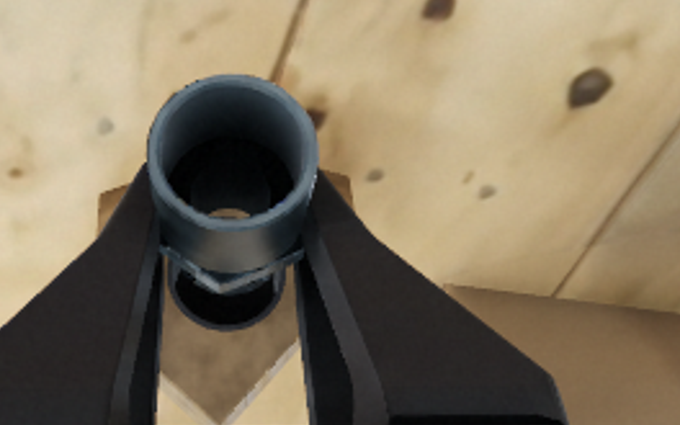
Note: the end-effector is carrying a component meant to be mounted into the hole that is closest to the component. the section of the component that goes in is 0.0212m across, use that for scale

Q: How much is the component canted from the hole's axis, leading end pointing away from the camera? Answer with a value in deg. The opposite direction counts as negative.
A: -1
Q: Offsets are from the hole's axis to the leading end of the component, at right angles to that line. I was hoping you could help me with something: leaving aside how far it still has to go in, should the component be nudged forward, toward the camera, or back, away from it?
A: back
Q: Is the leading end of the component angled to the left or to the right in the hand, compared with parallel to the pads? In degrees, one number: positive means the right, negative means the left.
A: 0
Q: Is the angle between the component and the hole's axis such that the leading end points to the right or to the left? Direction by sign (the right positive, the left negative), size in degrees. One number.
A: 1
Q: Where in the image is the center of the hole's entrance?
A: [226, 273]
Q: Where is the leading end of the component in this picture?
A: [228, 242]
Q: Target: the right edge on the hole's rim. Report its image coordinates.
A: [279, 277]
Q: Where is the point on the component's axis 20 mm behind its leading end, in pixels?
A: [230, 203]
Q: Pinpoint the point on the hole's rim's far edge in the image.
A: [229, 222]
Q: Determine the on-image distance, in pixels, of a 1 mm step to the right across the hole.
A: 4.8
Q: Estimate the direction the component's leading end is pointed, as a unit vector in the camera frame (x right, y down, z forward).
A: [0.03, 0.37, 0.93]
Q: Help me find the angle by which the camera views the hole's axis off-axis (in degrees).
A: 17
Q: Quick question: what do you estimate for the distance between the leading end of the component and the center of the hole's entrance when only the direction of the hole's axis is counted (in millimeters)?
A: 29
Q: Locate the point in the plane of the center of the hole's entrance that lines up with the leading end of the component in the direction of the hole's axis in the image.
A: [225, 285]
